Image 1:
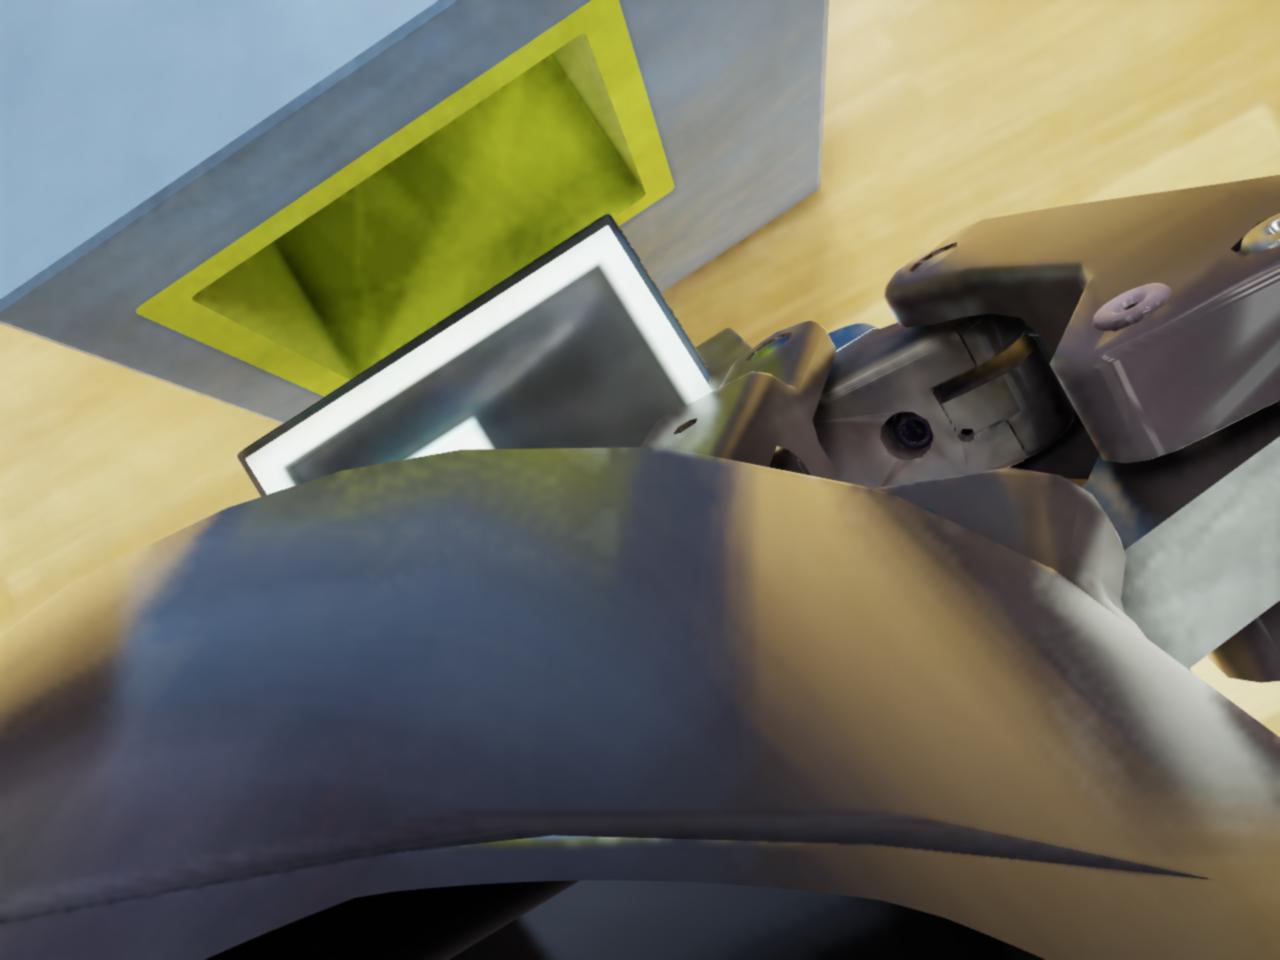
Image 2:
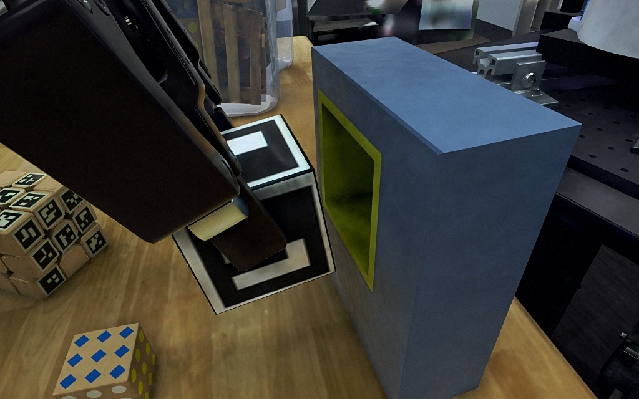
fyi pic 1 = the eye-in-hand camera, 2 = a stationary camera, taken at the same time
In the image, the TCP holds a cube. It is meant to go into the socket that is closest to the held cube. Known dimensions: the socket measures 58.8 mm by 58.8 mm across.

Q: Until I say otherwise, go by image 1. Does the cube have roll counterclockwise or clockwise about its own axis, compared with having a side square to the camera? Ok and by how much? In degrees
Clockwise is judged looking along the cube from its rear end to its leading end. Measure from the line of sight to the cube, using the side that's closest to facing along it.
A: 8° counterclockwise

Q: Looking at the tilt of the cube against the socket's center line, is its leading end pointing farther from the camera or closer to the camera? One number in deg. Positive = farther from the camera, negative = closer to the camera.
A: -8

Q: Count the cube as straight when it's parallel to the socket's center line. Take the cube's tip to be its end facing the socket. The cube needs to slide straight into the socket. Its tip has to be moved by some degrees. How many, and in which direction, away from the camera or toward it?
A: 8 degrees, away from the camera.

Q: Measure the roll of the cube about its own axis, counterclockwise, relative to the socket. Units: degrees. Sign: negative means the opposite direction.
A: 1

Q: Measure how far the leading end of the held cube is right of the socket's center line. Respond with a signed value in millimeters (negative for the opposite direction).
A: -7.1

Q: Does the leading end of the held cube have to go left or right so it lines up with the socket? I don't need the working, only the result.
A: right

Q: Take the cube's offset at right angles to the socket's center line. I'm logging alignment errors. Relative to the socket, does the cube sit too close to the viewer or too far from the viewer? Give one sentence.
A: It sits too far from the viewer.

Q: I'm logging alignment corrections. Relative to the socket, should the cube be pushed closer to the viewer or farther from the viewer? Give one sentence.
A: It should be pushed closer to the viewer.
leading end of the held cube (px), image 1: [467, 352]
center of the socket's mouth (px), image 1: [453, 238]
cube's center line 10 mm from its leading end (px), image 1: [503, 410]
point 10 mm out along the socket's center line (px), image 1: [487, 293]
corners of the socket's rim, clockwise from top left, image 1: [188, 298], [585, 31], [646, 195], [360, 385]
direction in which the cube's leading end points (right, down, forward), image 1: [-0.53, -0.85, 0.02]
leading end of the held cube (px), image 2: [308, 190]
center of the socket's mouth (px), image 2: [344, 186]
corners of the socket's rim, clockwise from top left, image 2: [321, 101], [374, 160], [368, 276], [325, 202]
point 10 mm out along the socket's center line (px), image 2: [323, 191]
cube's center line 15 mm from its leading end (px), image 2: [278, 200]
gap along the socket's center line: 14.7 mm
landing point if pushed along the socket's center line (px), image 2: [338, 183]
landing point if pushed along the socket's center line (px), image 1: [417, 272]

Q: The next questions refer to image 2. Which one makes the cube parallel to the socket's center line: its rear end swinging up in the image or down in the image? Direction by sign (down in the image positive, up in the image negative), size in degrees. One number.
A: -6

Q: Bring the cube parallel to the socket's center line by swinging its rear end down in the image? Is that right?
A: no
